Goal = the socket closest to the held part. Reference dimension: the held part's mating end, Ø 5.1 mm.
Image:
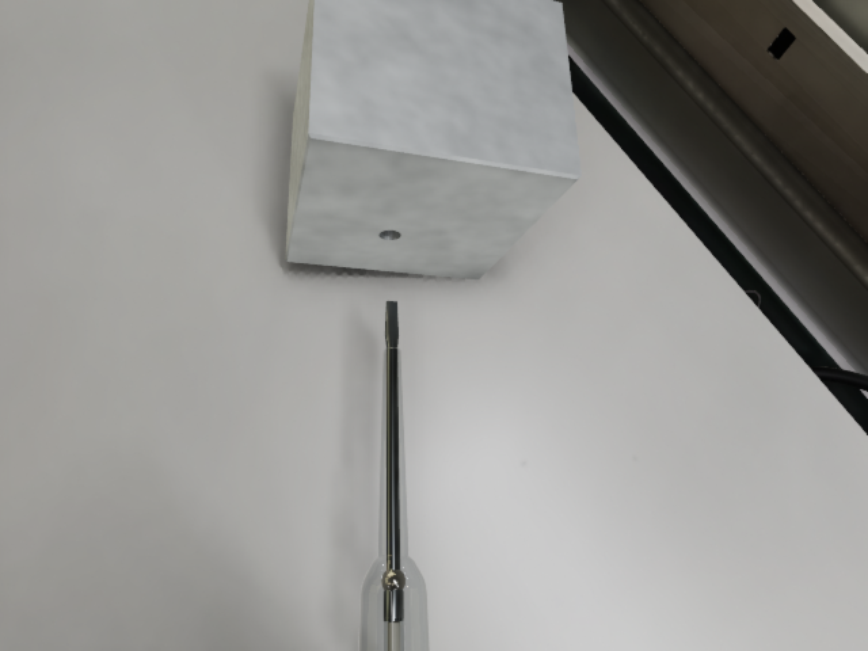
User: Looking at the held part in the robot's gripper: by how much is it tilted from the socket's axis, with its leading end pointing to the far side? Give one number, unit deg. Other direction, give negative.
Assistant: 8

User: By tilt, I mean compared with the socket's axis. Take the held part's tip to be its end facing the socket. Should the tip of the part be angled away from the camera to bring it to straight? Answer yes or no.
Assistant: no

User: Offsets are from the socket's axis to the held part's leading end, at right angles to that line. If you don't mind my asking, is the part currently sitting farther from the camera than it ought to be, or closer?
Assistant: closer

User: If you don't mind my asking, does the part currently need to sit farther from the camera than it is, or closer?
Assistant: farther
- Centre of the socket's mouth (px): (389, 235)
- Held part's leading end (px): (391, 301)
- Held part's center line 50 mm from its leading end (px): (393, 504)
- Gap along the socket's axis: 19.3 mm
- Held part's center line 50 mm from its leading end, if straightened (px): (392, 506)
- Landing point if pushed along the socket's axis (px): (391, 232)
